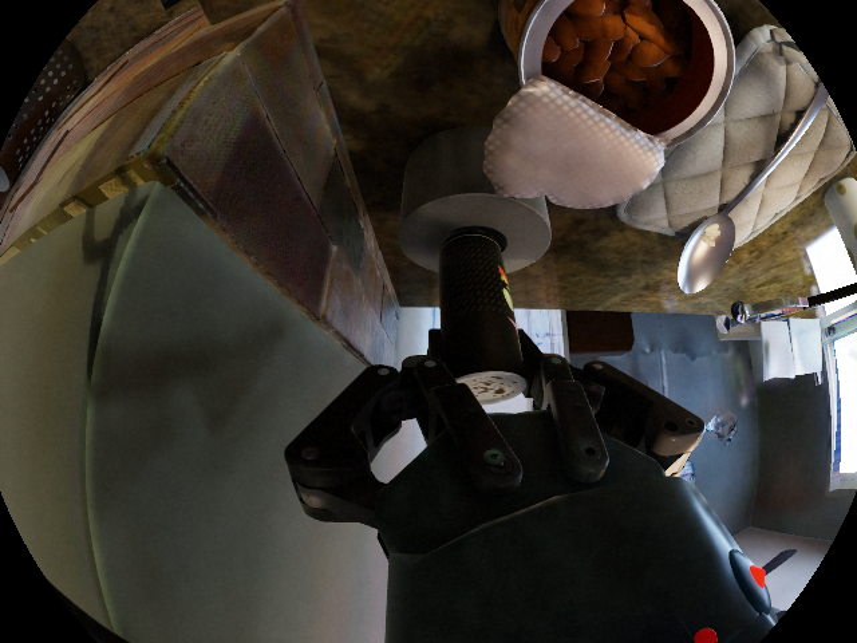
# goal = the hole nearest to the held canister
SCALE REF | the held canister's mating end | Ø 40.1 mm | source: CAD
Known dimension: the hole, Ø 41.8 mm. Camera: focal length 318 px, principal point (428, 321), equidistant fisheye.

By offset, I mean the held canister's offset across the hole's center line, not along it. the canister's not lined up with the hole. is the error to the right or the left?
to the left
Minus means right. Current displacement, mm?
3.7 mm
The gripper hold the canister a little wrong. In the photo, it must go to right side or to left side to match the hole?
Right side
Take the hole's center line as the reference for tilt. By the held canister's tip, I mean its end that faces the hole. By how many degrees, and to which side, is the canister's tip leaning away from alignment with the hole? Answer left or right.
5 degrees, left
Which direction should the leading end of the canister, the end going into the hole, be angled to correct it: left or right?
right
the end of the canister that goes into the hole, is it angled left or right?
left
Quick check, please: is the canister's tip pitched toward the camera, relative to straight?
No
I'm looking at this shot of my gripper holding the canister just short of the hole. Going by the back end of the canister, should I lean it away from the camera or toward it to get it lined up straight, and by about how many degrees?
Away from the camera, 16°
